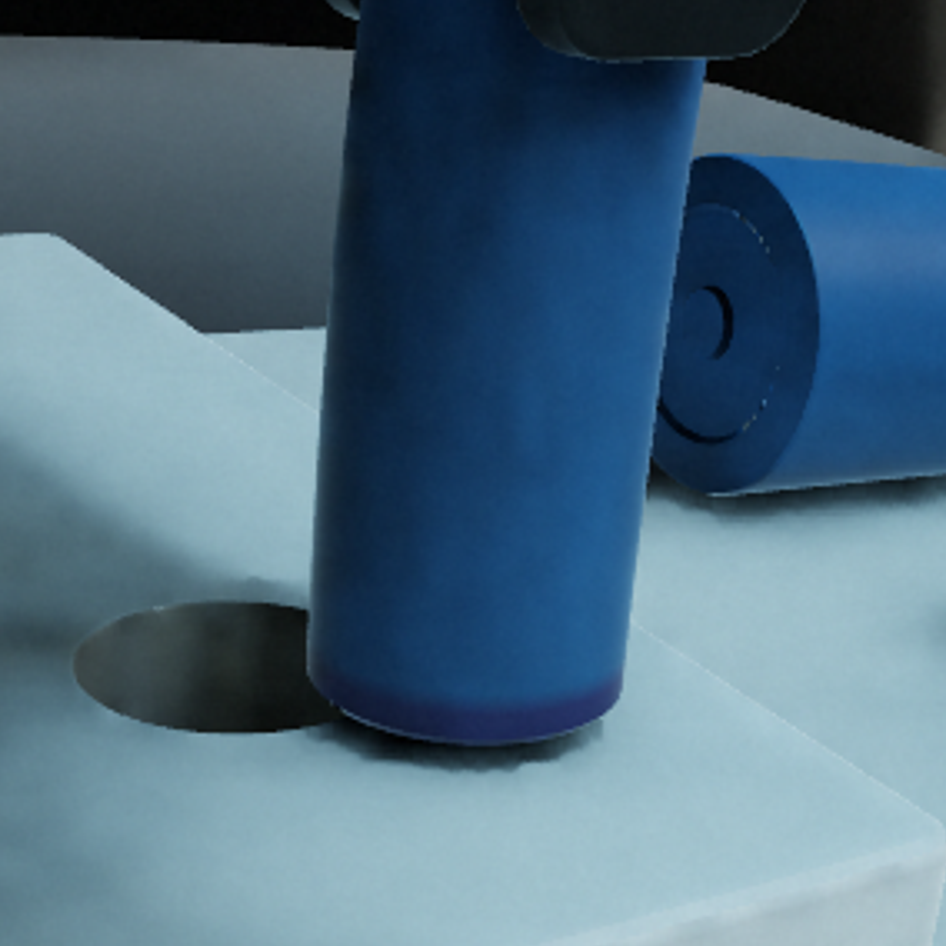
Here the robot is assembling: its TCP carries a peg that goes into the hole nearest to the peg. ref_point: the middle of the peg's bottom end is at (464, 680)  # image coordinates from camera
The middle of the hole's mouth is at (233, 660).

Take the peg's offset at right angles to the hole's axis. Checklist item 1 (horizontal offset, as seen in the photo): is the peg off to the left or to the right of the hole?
Right
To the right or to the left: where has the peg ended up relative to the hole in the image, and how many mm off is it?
To the right, 12.0 mm
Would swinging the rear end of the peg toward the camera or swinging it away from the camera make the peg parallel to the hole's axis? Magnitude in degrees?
Toward, 1°
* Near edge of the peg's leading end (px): (472, 749)
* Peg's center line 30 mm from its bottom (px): (528, 74)
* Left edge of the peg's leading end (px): (306, 673)
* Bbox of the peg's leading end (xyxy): [307, 620, 621, 749]
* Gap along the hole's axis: 1.2 mm
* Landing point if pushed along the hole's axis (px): (462, 701)
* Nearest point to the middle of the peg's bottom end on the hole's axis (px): (233, 639)
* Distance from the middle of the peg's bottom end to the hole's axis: 12.6 mm
